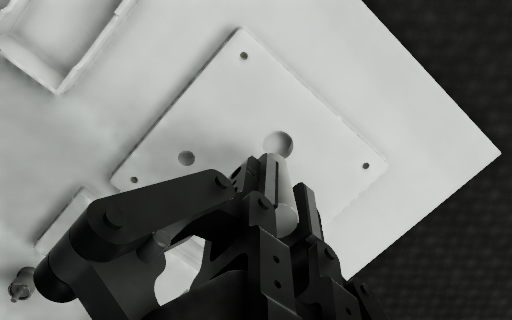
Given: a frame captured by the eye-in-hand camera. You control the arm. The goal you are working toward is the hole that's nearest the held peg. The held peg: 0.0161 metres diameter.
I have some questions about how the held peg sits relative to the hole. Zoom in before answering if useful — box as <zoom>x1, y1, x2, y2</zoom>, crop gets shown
<zoom>210, 110, 350, 250</zoom>
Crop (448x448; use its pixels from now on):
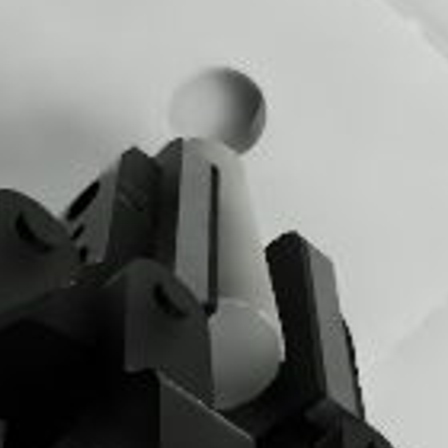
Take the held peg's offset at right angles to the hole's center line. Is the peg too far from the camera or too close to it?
Too far from the camera, by 3 mm.
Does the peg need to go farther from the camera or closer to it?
Closer to the camera, by 3 mm.
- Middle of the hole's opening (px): [214, 115]
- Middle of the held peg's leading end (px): [196, 183]
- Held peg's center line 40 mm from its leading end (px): [214, 317]
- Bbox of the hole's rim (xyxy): [163, 67, 265, 162]
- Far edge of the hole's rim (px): [224, 161]
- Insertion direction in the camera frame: [-0.04, -0.41, 0.91]
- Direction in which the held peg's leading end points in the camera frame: [-0.03, -0.42, 0.91]
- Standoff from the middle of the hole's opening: 18 mm
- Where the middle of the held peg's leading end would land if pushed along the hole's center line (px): [188, 137]
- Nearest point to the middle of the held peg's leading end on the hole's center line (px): [225, 161]
